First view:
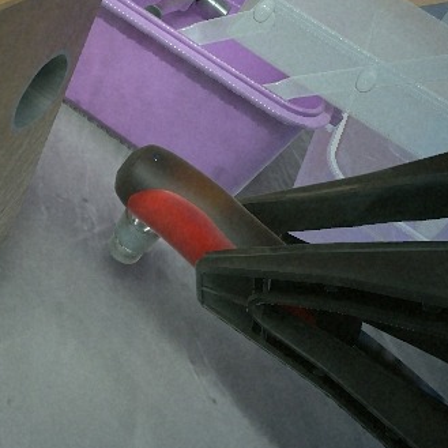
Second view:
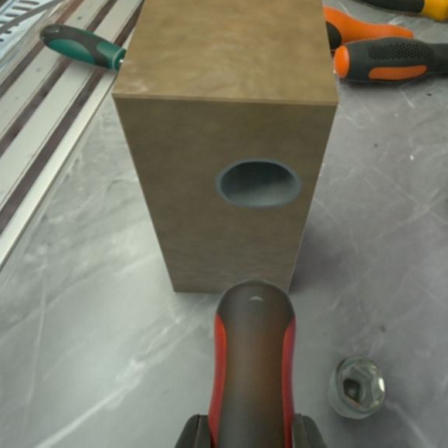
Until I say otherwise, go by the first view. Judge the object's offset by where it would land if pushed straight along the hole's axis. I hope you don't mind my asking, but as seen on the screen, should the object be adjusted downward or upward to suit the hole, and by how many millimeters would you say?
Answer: Upward, 2 mm
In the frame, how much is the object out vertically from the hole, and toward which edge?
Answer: 2 mm, toward the bottom edge
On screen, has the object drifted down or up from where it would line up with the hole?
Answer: Down
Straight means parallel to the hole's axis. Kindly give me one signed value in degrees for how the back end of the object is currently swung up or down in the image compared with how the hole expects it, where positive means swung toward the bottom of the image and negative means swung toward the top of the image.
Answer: +5°
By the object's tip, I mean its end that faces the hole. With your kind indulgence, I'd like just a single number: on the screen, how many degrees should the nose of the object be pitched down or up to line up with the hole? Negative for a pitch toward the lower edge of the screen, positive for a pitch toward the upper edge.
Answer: -5°
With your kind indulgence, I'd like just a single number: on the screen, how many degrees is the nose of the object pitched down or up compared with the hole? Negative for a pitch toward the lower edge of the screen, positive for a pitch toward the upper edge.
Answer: +5°
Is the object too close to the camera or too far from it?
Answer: Too far
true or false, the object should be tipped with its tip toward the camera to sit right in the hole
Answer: false
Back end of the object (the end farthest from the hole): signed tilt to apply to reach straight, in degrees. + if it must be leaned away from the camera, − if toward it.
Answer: -3°
